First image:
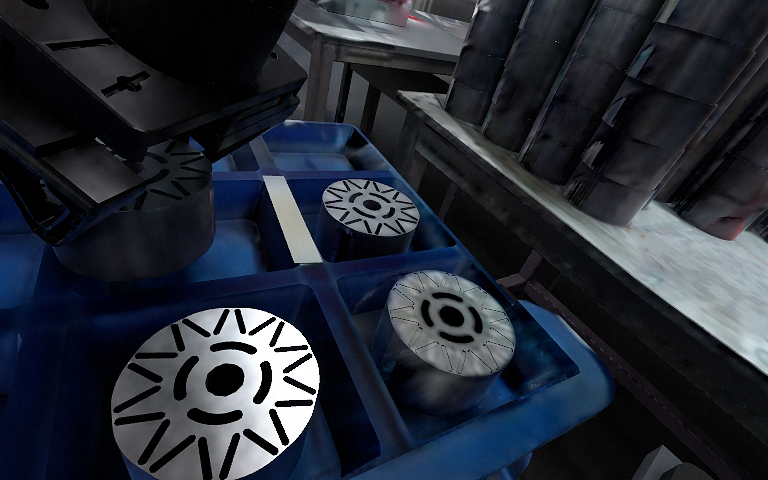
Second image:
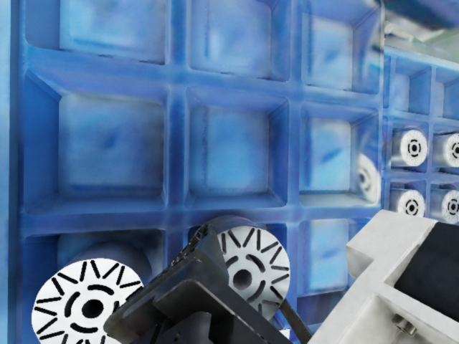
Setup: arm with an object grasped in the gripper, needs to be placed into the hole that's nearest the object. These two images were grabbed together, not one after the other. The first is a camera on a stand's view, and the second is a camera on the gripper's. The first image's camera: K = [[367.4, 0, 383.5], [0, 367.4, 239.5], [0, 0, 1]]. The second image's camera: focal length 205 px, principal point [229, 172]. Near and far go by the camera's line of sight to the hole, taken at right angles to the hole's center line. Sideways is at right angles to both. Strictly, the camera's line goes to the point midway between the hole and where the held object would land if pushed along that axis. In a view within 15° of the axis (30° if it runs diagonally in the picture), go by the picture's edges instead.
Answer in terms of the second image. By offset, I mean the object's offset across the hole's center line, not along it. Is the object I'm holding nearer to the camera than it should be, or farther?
It's nearer than it should be.
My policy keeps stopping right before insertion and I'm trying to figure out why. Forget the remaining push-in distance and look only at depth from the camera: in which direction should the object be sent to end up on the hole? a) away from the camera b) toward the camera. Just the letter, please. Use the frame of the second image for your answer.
a
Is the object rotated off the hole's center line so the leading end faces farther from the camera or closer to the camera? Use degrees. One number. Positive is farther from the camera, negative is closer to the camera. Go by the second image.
1
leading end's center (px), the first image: [141, 232]
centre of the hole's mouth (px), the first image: [192, 224]
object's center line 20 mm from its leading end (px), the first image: [135, 202]
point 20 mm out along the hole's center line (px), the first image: [190, 196]
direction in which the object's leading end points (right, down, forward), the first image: [-0.23, 0.77, 0.60]
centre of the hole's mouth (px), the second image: [237, 281]
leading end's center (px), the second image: [228, 256]
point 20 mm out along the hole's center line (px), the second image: [244, 293]
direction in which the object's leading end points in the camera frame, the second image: [-0.25, 0.01, 0.97]
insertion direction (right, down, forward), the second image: [-0.26, -0.01, 0.97]
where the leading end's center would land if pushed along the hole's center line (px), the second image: [226, 254]
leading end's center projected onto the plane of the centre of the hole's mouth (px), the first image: [142, 239]
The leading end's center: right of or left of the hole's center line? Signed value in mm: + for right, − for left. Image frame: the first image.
-26
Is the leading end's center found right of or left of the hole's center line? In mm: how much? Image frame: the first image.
left, 26 mm
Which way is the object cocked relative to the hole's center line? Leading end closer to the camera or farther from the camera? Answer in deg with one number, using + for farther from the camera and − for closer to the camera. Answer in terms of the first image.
0
